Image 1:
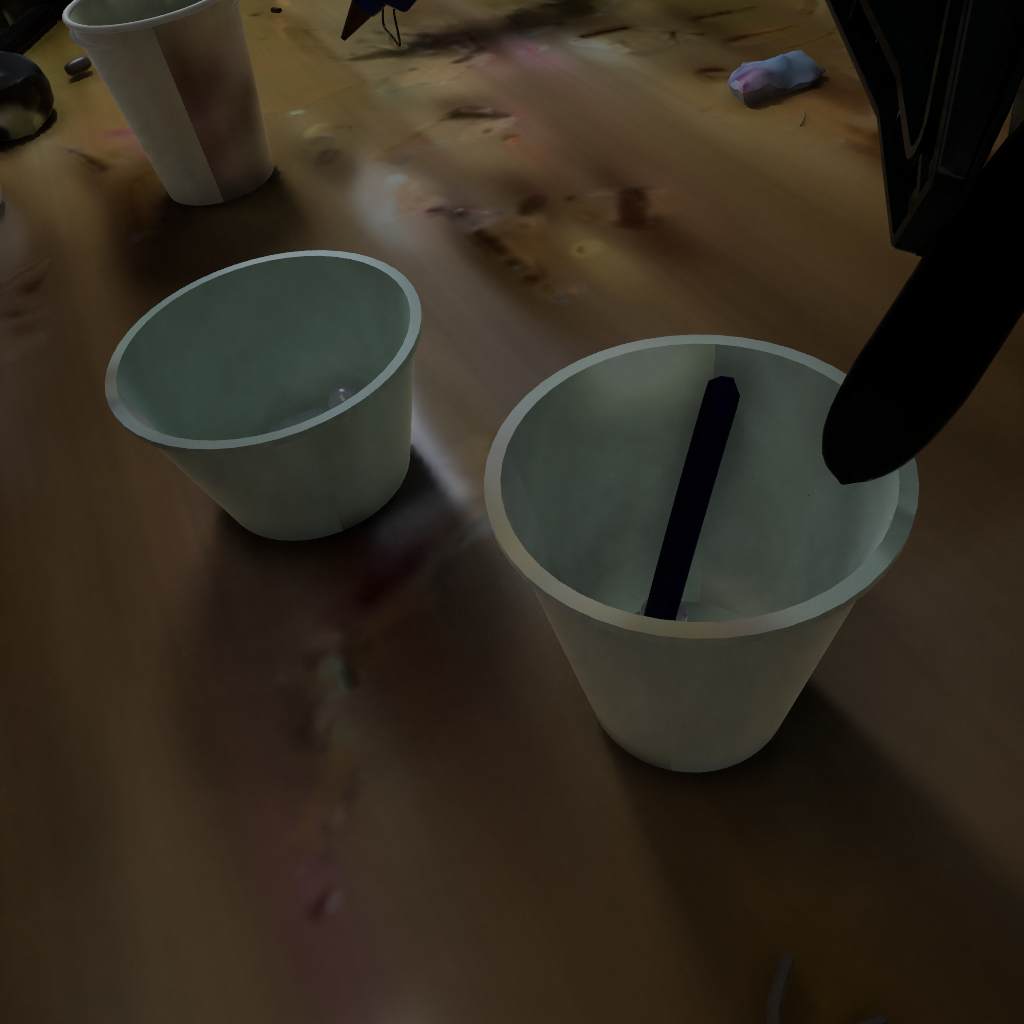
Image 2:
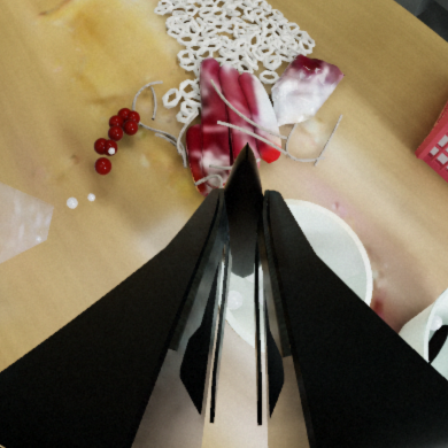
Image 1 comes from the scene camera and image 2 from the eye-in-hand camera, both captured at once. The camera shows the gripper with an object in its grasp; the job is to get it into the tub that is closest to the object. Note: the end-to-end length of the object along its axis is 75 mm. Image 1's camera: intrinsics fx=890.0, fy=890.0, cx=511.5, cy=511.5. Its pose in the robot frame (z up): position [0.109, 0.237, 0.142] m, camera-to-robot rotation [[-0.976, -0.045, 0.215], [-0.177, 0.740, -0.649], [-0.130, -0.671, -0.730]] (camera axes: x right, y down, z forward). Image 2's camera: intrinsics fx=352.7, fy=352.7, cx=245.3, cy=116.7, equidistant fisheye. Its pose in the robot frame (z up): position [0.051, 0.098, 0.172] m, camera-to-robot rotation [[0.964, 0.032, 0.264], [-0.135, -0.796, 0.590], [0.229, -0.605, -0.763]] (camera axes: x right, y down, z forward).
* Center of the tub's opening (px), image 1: (691, 462)
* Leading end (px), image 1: (846, 471)
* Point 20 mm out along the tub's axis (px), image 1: (694, 373)
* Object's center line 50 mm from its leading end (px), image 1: (1000, 236)
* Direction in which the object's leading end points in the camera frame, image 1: [-0.04, 0.51, 0.86]
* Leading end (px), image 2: (242, 271)
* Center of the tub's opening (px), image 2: (299, 275)
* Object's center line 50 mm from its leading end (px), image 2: (242, 207)
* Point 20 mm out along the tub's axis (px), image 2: (317, 263)
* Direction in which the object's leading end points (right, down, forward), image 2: [-0.01, 0.73, 0.69]
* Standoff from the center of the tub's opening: 3 mm
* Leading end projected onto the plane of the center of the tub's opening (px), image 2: (241, 273)
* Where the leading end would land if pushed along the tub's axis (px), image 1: (843, 483)
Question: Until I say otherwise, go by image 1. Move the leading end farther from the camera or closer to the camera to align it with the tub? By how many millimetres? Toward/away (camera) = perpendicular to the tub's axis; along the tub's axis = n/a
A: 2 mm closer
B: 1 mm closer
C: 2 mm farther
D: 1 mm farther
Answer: C
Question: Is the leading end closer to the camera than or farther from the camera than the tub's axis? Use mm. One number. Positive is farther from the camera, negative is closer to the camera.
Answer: -2
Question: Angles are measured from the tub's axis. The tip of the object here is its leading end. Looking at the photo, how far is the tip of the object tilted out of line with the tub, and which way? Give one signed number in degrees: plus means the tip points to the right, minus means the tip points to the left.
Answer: -12°
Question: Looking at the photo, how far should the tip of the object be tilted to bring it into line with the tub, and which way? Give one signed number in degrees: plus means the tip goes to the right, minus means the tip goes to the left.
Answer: 12°
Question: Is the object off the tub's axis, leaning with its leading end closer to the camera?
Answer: No
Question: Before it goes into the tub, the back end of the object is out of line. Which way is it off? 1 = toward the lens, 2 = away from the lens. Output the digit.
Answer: 1
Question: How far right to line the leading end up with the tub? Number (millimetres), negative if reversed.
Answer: -25
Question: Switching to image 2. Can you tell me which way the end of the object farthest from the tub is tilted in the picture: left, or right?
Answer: Left
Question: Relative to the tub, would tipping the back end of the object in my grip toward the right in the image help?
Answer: Yes
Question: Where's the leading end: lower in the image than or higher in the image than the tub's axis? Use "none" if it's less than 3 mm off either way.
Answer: none
